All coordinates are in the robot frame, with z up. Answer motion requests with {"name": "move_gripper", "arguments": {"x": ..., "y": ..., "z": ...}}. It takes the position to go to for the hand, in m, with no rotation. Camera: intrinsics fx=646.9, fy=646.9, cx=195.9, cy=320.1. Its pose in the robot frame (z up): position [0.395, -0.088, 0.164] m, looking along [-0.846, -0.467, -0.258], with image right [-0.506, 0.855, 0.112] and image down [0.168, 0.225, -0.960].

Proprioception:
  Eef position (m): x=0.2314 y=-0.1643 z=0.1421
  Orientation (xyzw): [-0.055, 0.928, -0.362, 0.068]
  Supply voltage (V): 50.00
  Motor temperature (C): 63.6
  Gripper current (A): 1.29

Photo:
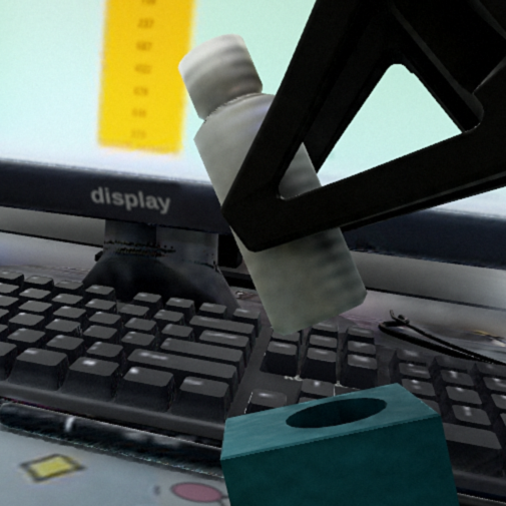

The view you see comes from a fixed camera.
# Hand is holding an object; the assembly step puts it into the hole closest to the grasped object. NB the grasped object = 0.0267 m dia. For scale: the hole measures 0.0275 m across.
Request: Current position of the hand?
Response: x=0.2314 y=-0.1643 z=0.1421
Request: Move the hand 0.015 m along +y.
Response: {"name": "move_gripper", "arguments": {"x": 0.2314, "y": -0.1493, "z": 0.1421}}
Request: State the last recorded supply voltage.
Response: 50.00 V
